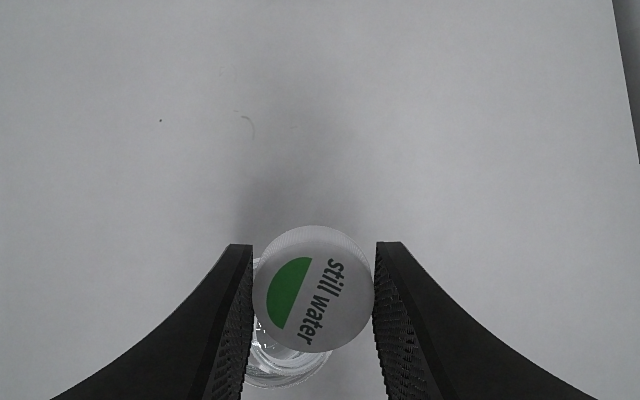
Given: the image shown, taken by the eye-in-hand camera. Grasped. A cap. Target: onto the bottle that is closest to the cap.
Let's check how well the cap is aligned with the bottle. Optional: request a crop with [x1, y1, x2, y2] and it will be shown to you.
[80, 110, 370, 400]
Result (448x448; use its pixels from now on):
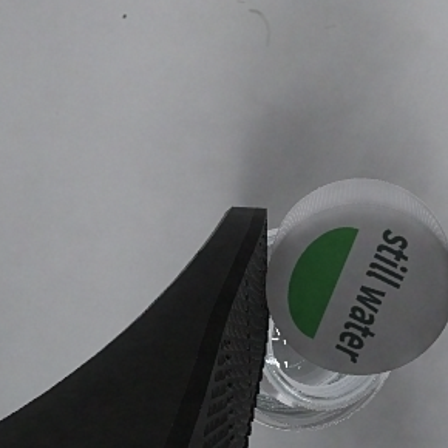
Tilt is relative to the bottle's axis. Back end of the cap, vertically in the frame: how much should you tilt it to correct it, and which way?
27°, up
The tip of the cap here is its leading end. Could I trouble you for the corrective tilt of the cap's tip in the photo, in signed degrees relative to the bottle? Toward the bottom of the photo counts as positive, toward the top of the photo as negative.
+27°
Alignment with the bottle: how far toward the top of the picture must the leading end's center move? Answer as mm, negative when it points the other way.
-14.2
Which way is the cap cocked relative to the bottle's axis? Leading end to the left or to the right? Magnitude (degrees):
8° right
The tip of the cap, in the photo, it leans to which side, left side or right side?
right
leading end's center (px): [360, 262]
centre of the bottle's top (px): [327, 339]
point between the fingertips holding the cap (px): [360, 257]
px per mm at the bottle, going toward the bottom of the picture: 5.2
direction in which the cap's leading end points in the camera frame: [-0.01, -0.25, 0.97]
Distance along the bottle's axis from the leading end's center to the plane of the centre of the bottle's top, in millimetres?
Can't tell exactly from nearly end-on: about 16 to 31 mm. A side view would help.
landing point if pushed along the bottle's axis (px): [346, 266]
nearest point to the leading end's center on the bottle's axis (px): [339, 346]
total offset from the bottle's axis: 14.6 mm
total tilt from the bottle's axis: 28°
